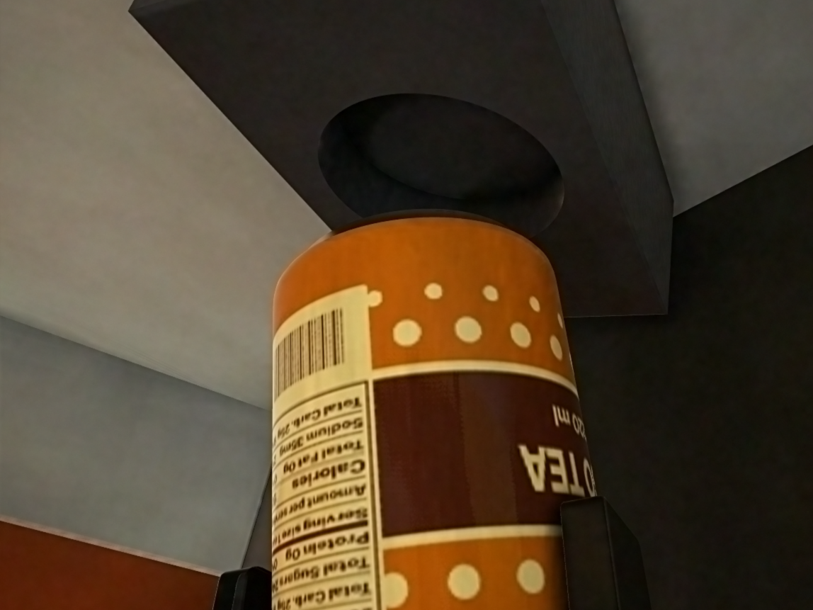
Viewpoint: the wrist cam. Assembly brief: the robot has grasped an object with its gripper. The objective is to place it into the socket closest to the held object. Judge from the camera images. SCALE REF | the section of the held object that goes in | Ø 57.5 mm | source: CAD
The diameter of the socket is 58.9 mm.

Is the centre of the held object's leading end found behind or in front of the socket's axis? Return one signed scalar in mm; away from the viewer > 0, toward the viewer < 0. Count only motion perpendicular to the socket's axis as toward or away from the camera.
-8

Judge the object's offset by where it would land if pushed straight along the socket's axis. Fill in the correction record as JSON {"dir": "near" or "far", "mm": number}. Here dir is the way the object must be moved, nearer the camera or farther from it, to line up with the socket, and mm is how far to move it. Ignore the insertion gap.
{"dir": "far", "mm": 8}

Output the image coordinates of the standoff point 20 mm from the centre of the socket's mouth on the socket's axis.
[422, 253]

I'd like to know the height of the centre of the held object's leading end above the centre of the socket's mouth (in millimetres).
29 mm

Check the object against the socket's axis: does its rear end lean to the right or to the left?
right

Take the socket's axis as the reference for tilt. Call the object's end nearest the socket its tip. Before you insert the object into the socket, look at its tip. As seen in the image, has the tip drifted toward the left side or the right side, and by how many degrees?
The left side, 17 degrees

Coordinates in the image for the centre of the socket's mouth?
[439, 182]

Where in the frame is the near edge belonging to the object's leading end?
[428, 205]

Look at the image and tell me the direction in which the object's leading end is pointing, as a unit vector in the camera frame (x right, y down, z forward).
[-0.11, -0.88, 0.46]

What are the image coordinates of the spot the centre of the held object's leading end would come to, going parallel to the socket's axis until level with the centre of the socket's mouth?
[439, 162]

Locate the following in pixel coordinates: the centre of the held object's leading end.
[413, 270]

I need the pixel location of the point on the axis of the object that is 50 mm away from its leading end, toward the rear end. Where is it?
[436, 514]

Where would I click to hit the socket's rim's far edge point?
[424, 244]

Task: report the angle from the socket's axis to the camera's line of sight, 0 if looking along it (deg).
54°

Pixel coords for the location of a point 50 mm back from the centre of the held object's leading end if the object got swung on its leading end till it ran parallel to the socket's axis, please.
[355, 509]

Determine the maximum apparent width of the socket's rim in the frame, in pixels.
251 px

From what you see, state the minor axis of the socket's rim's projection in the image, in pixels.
148 px
